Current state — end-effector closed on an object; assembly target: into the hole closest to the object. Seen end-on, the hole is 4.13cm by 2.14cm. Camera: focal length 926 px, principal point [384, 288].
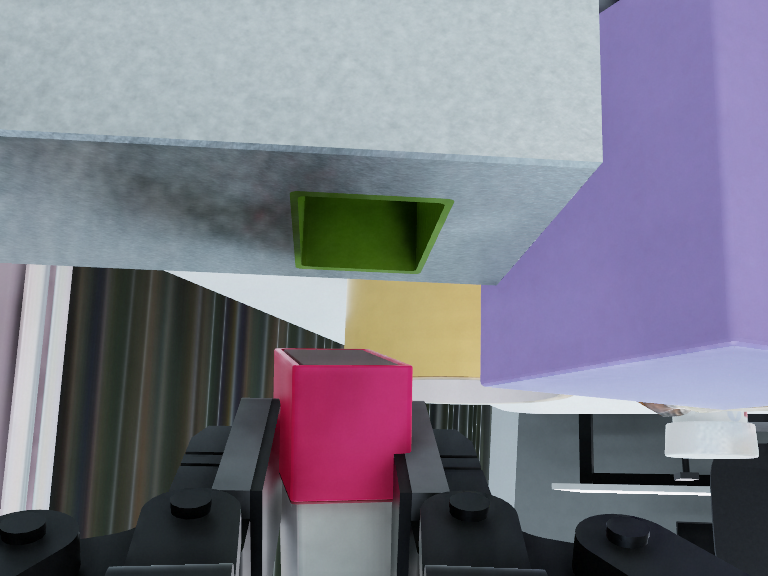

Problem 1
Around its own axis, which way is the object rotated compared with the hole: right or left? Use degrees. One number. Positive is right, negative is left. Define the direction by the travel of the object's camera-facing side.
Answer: 7

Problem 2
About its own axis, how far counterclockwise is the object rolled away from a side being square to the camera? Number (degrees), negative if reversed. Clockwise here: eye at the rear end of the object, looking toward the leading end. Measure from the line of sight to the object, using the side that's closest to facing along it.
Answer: -8

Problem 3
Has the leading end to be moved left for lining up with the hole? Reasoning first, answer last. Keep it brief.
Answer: Leading end at [336, 356], hole at [364, 238]
Gap along the axis ≈ 19.5 mm
Pushed straight in, it lands at [341, 239]
Its miss has a component of 23.4 px left
Scale that way ≈ 6.03 px/mm
Offset = 23.4 / 6.03 = 3.9 mm
Answer: no

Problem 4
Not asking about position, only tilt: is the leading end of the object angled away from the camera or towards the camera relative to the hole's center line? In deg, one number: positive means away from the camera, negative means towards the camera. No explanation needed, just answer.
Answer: -13

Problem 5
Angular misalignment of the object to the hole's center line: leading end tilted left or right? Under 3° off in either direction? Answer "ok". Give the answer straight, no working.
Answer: ok

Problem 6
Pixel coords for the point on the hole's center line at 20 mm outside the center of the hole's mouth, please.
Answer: [360, 358]

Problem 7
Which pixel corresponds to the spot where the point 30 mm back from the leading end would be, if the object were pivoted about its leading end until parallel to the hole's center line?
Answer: [328, 548]
